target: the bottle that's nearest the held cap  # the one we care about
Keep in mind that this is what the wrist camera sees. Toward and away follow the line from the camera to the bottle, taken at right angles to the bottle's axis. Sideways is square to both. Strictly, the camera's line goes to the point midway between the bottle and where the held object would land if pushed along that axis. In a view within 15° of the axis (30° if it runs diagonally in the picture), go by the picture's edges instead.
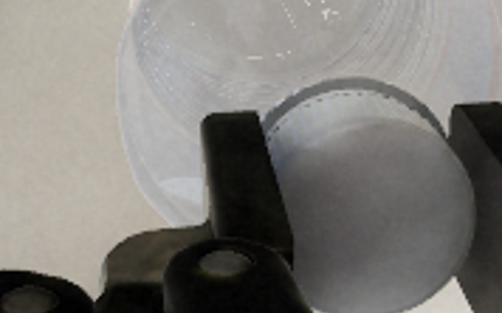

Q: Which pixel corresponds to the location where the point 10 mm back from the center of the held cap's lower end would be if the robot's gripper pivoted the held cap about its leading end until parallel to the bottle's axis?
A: [355, 204]

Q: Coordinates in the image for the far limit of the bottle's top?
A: [372, 229]

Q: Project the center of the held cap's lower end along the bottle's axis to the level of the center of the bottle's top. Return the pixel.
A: [332, 145]

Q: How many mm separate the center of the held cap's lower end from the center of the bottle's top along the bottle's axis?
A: 15 mm

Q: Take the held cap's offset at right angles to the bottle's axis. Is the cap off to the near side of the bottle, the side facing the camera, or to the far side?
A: near

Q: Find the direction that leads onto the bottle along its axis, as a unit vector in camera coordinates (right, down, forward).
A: [0.06, -0.27, 0.96]

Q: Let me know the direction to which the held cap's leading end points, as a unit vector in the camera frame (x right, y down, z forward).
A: [0.01, -0.28, 0.96]

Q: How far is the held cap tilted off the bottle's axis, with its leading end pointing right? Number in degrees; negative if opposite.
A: -2

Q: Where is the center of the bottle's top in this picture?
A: [342, 155]
